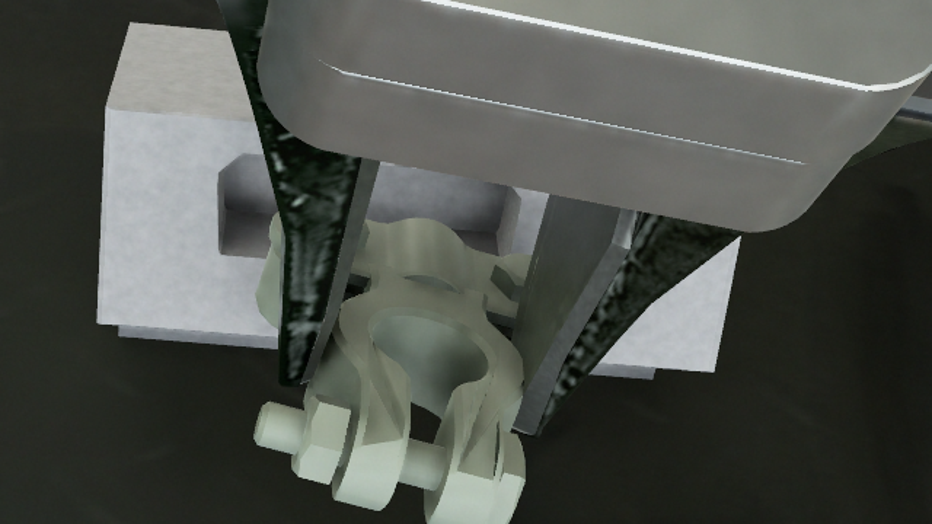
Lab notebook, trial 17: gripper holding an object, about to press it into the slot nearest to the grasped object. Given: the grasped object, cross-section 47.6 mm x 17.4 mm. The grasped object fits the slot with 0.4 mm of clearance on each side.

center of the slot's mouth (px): (367, 216)
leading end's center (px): (416, 264)
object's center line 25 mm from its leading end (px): (417, 344)
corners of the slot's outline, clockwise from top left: (219, 151), (524, 177), (510, 279), (212, 254)
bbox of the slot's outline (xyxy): [212, 151, 524, 279]
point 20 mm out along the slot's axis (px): (368, 272)
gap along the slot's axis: 15.5 mm
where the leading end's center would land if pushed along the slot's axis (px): (413, 221)
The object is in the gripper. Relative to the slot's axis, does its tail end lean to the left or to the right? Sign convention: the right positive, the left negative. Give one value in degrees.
-1
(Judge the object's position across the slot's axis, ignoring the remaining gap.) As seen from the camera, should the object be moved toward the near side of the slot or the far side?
near
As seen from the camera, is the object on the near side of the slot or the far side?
far
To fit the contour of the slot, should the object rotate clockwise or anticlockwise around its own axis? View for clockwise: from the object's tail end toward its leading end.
anticlockwise
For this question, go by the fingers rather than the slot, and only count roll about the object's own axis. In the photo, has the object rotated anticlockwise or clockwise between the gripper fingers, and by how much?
It has rotated 6° clockwise between the fingers.
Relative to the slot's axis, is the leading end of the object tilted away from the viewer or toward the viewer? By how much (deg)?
0°
